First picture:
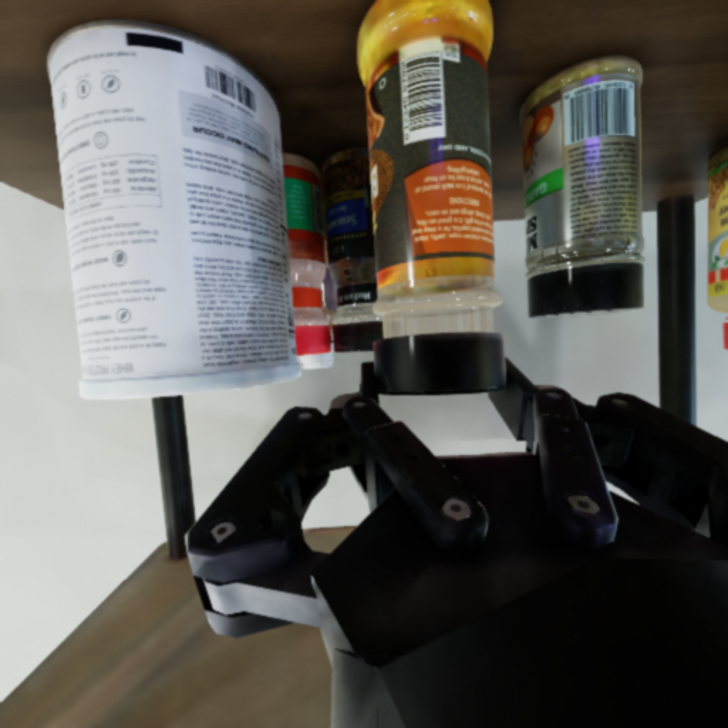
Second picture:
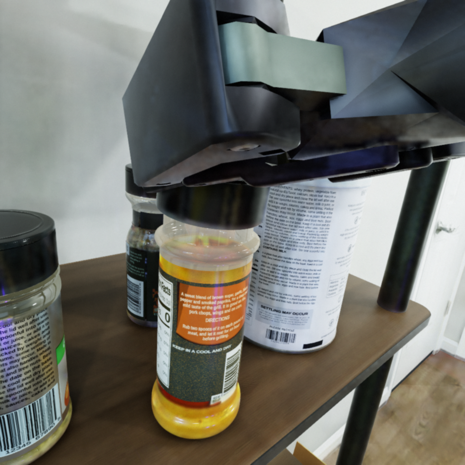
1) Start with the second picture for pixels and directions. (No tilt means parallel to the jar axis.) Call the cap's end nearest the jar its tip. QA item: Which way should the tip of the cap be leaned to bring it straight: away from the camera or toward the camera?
The tip should be leaned 3° toward the camera.

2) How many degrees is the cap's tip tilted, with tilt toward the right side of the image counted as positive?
-4°

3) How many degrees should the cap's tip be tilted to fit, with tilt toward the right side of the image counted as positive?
4°

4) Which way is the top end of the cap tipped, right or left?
It's tipped right.
